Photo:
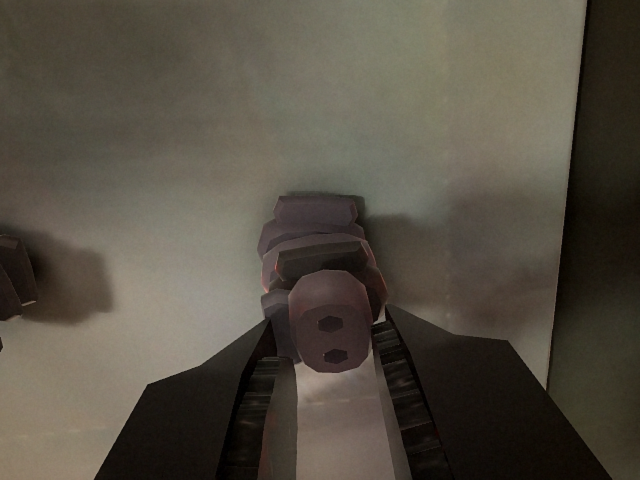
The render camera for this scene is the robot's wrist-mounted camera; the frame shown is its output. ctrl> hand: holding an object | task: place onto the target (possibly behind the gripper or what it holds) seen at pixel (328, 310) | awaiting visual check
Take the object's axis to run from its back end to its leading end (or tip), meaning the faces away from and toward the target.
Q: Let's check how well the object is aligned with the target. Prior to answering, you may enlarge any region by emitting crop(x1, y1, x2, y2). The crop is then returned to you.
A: crop(220, 190, 420, 390)
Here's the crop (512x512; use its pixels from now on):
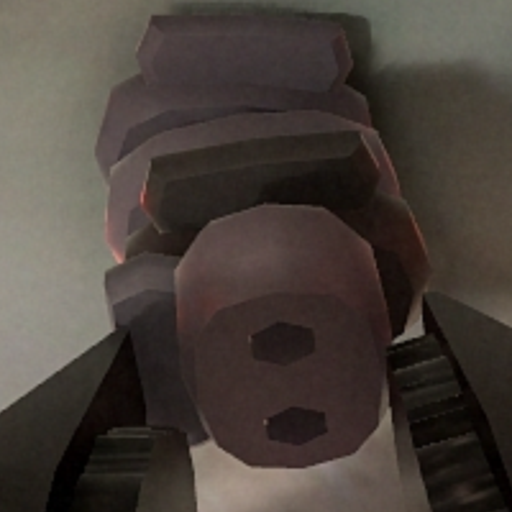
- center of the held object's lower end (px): (280,299)
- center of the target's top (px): (278,309)
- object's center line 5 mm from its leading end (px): (286,358)
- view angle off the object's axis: 51°
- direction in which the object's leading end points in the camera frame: [-0.07, -0.70, 0.71]
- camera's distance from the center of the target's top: 10.8 cm
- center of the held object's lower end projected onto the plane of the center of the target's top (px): (277,276)
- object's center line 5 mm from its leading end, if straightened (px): (286,347)
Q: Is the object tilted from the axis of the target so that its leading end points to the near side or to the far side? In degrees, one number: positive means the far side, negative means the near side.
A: -13
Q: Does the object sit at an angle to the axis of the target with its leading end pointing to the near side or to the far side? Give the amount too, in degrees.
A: near side, 13°
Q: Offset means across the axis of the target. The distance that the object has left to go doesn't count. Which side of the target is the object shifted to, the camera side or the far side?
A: The camera side, 2.9 mm.
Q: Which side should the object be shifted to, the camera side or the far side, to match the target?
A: The far side, 2.9 mm.
